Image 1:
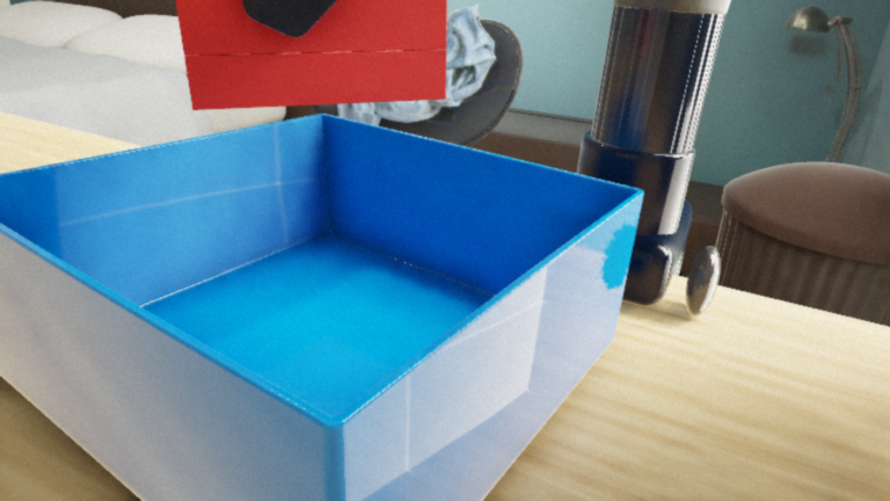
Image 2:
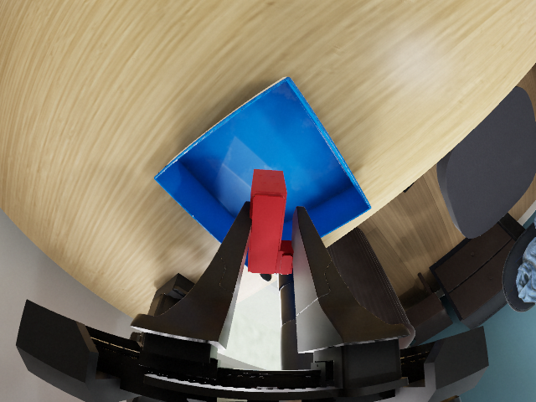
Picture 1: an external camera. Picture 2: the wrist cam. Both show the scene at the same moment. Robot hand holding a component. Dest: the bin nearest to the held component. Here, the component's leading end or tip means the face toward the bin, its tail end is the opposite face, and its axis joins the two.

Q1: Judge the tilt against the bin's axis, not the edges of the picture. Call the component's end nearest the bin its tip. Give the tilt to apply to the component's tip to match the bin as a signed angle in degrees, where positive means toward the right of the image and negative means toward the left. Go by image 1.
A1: -3°
